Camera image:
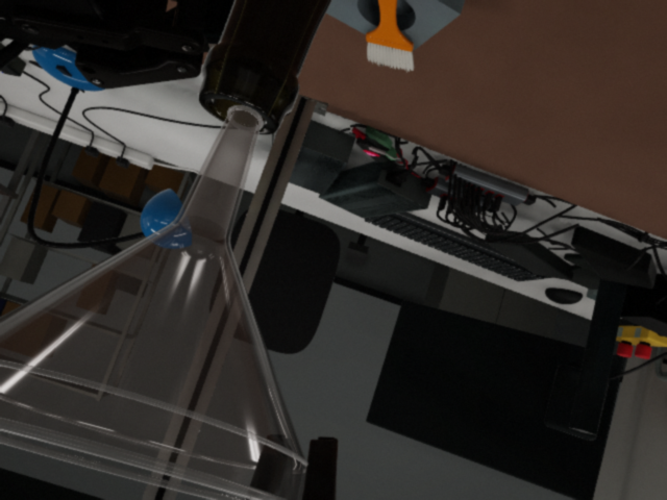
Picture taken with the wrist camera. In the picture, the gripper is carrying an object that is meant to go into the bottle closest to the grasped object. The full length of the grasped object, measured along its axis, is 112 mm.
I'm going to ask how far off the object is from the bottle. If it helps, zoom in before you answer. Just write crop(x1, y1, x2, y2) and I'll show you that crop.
crop(170, 50, 360, 240)
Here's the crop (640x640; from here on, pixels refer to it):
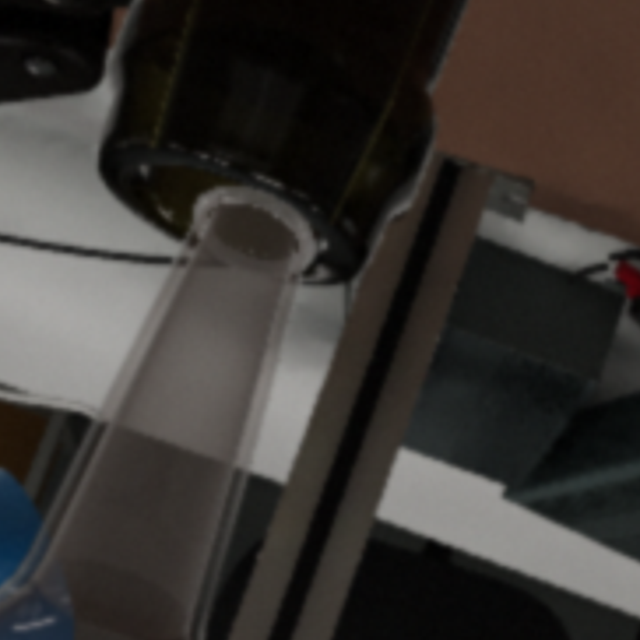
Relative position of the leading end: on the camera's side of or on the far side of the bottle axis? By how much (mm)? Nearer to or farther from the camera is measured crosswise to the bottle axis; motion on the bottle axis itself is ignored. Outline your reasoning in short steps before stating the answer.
Leading end at (256, 226), bottle at (230, 218)
Gap along the axis ≈ 2.4 mm
Pushed straight in, it lands at (264, 203)
Its miss has a component of 26.9 px towards the camera
Scale that way ≈ 3.51 px/mm
Offset = 26.9 / 3.51 = 7.7 mm
Answer: Camera's side, 7.7 mm
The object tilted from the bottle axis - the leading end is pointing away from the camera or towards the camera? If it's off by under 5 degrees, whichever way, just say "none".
Away
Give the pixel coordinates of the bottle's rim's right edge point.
(324, 258)
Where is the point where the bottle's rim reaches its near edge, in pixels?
(243, 184)
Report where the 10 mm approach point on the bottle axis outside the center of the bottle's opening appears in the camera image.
(196, 307)
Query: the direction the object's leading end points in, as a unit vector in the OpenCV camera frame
[0.23, -0.87, 0.44]
